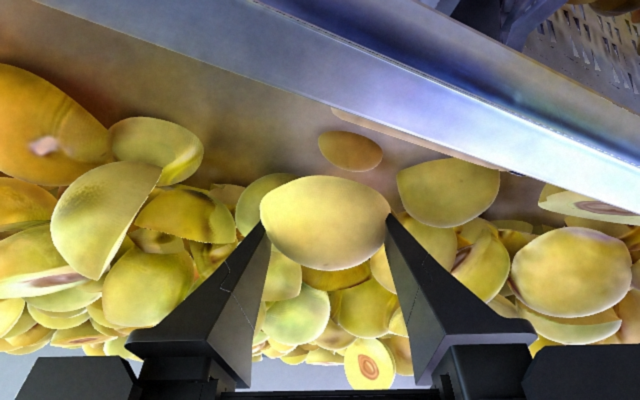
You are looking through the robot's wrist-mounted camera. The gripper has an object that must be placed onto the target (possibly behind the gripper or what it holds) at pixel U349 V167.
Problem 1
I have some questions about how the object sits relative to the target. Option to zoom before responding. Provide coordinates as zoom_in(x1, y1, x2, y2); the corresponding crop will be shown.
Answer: zoom_in(230, 110, 450, 330)
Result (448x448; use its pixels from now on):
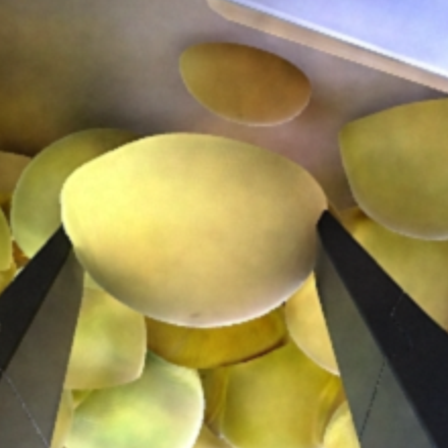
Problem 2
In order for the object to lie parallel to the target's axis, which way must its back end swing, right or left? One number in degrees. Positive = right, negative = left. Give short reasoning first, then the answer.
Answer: Leading end at (196, 211)
20 mm back along its center line: (200, 281)
If it were straight, that would be at (189, 287)
The difference has a component of 10.7 px right
At about 4.1 px/mm, that's 10.7 / 4.1 = 2.6 mm
Its back end leans asin(2.6 / 20) = 7° that way, so its leading end points left
Answer: -7
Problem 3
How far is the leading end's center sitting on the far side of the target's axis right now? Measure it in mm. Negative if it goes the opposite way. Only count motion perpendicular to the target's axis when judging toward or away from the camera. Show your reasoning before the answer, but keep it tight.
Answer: Leading end at (196, 211), target at (242, 116)
Gap along the axis ≈ 30.2 mm
Pushed straight on, it lands at (205, 108)
Its miss has a component of 5.0 px towards the camera
Scale that way ≈ 1.74 px/mm
Offset = 5.0 / 1.74 = 2.9 mm
Answer: -2.9
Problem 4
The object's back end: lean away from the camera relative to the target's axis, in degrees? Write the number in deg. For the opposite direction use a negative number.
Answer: -13
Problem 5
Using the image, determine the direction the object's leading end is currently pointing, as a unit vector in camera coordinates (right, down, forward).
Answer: [-0.04, -0.82, 0.57]
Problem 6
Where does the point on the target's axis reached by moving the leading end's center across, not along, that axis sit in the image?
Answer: (235, 218)
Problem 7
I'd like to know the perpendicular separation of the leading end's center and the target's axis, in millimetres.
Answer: 10.7
